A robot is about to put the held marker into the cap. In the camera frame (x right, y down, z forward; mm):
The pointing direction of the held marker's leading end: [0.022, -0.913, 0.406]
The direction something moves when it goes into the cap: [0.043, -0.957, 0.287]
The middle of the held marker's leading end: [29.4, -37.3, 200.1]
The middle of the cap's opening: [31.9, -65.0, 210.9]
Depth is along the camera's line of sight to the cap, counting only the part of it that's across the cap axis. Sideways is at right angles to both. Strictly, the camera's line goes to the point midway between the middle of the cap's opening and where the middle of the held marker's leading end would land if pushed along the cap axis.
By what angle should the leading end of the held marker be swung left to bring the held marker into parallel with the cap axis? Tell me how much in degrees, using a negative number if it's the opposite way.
-2

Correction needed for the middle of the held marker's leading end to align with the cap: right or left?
right

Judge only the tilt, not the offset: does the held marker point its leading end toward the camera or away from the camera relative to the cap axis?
away
